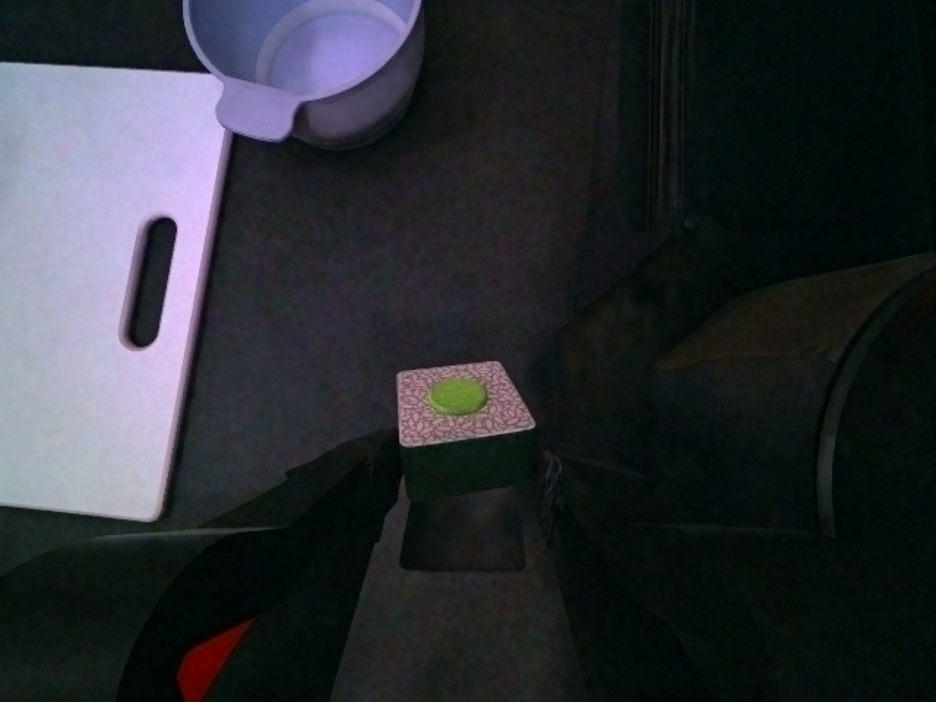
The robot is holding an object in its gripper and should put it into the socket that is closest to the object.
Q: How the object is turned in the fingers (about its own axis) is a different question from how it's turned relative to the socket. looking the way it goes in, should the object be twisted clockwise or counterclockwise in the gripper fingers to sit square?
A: clockwise
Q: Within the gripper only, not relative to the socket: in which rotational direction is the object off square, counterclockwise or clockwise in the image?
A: Counterclockwise
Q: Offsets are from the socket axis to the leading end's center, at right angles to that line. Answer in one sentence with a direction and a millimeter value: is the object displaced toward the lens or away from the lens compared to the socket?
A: It is displaced 3.3 mm away from the lens.
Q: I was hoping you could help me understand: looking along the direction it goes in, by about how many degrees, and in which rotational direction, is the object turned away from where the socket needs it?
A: 13° counterclockwise
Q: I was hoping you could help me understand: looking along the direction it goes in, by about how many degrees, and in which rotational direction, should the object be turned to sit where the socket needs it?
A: 13° clockwise
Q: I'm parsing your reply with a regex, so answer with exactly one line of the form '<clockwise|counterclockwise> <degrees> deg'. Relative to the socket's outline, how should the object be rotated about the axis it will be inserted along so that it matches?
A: clockwise 13 deg
